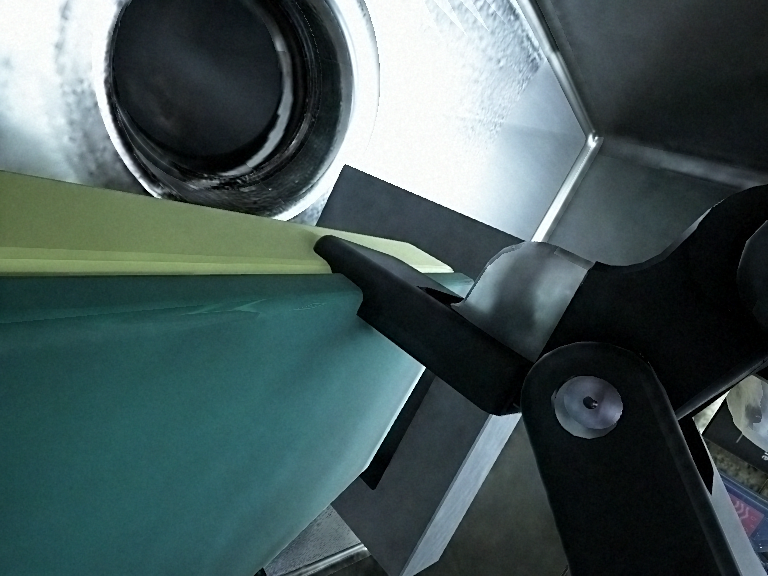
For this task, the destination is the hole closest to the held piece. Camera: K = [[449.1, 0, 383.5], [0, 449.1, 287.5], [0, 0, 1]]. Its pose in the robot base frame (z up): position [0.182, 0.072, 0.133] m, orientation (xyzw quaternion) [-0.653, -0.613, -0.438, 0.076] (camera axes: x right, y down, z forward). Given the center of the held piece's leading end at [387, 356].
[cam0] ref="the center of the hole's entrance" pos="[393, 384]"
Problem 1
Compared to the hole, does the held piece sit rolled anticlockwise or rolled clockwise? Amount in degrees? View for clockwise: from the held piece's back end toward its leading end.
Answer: 3 degrees clockwise
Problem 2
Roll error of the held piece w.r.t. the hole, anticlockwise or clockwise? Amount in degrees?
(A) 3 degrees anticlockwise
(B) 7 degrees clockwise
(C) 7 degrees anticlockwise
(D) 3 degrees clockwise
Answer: D
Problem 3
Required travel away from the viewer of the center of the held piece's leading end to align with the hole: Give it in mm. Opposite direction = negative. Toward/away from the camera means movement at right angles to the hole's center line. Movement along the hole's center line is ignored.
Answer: 10.0
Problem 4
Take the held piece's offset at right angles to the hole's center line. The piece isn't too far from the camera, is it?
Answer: No, it isn't.
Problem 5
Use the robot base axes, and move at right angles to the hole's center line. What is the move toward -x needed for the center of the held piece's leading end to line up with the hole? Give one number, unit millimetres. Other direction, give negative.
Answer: -11.7
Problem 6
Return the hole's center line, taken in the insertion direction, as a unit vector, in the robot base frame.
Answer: [0.44, 0.90, 0.00]
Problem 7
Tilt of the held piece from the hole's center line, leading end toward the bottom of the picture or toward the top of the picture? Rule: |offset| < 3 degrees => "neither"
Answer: up
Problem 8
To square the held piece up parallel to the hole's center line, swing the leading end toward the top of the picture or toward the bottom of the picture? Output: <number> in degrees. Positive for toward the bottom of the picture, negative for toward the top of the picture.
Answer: 12
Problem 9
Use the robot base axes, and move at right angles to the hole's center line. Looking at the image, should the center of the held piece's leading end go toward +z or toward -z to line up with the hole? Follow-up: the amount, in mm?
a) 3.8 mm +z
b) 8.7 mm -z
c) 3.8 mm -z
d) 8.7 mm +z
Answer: c
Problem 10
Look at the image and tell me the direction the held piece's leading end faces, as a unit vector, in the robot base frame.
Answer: [0.36, 0.87, -0.32]
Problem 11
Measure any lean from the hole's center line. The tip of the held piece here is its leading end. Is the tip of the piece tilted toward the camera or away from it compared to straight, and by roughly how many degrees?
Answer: Away from the camera, 15°
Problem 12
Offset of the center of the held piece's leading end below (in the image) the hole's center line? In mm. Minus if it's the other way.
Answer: -9.2
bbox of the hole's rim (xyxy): [329, 280, 468, 492]
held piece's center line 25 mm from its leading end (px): [352, 373]
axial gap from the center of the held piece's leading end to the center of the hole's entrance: 17.9 mm
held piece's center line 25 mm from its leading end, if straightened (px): [333, 352]
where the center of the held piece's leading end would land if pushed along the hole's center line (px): [416, 359]
